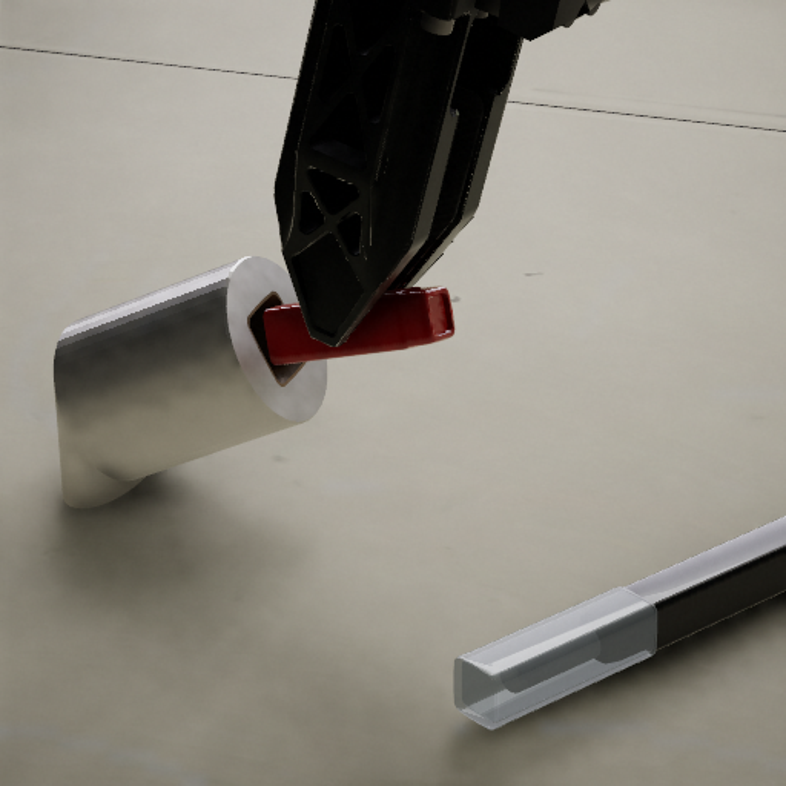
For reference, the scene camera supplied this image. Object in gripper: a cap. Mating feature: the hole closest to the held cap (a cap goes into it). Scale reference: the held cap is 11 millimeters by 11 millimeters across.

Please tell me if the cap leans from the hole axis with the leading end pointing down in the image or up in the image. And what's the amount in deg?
up, 10.3 degrees

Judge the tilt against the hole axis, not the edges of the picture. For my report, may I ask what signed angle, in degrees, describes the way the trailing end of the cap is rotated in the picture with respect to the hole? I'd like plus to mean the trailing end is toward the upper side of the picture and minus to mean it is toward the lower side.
-10.3°

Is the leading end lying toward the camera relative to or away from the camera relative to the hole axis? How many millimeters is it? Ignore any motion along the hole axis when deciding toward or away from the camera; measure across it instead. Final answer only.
toward, 6 mm

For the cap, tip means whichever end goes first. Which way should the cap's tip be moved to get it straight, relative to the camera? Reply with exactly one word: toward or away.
toward

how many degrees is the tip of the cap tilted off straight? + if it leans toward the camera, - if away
-2.9°

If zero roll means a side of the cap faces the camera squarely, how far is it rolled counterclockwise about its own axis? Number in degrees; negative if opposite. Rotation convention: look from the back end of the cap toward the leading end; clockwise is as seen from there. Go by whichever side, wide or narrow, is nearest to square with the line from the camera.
4.4

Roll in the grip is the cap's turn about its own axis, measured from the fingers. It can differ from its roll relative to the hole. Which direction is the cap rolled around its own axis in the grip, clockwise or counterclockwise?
clockwise

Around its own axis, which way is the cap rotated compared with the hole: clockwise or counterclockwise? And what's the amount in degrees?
clockwise, 17.1 degrees

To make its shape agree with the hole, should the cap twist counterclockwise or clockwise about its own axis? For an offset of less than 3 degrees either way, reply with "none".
counterclockwise

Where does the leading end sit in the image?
x=281, y=334

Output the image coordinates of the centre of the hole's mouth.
x=278, y=338

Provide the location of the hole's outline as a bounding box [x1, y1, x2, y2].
[246, 290, 309, 387]

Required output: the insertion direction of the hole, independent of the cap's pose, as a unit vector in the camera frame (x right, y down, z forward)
[-0.83, 0.28, 0.48]

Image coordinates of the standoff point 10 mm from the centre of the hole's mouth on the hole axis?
x=320, y=323

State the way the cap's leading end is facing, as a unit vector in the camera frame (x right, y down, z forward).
[-0.85, 0.10, 0.51]

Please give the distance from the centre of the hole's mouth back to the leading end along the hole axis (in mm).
5 mm

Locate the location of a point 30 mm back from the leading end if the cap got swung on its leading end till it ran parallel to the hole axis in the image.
x=413, y=287

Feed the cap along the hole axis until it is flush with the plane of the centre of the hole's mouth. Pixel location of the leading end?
x=260, y=341
